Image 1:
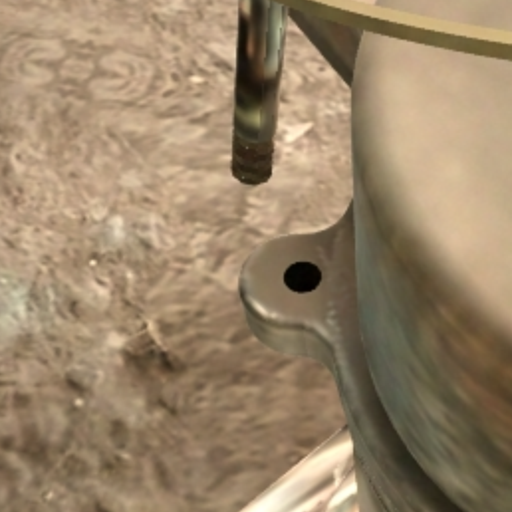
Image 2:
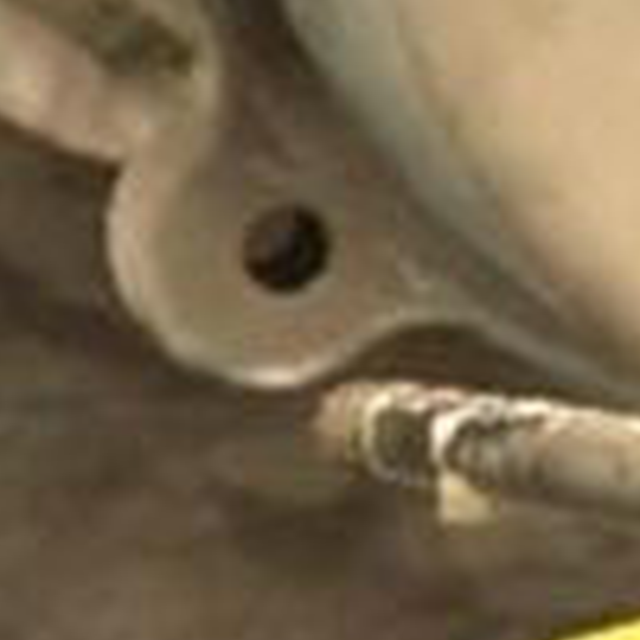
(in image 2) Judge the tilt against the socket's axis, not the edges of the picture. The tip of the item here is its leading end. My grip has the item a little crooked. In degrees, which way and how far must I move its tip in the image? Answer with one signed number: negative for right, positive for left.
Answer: -3°
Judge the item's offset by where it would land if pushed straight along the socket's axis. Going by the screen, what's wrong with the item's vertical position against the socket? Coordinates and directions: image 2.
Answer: It's low
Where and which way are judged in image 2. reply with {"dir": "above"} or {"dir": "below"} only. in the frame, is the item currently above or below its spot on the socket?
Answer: {"dir": "below"}
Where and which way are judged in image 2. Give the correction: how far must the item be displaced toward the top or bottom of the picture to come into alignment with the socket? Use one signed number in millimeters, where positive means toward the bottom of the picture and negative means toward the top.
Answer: -4.4 mm
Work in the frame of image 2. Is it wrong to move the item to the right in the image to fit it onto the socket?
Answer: No
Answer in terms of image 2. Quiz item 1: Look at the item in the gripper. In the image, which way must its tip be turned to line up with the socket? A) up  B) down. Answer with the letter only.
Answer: A
